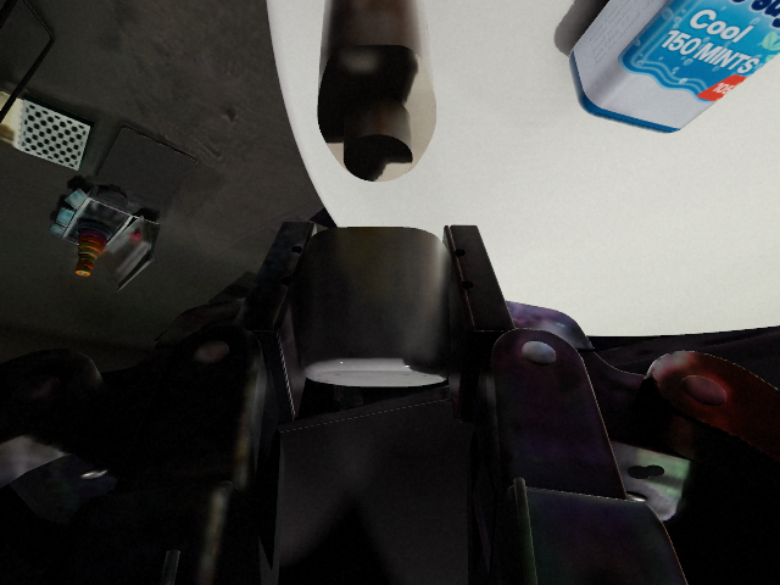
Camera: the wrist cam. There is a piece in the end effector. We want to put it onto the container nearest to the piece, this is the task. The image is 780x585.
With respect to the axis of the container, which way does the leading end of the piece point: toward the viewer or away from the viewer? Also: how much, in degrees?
7 deg toward

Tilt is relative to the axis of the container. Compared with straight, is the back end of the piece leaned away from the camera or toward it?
Away from the camera

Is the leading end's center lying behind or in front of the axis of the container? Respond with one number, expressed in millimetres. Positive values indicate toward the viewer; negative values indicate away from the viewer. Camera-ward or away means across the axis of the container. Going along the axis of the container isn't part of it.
5

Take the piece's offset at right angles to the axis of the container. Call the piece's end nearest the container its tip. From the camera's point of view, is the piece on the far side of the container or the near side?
The near side

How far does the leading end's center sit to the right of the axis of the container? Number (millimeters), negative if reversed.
0
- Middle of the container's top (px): (378, 160)
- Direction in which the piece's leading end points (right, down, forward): [0.00, -0.96, 0.28]
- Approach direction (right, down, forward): [-0.02, -0.92, 0.38]
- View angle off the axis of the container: 50 deg
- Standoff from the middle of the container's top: 34 mm
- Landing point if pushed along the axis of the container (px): (377, 146)
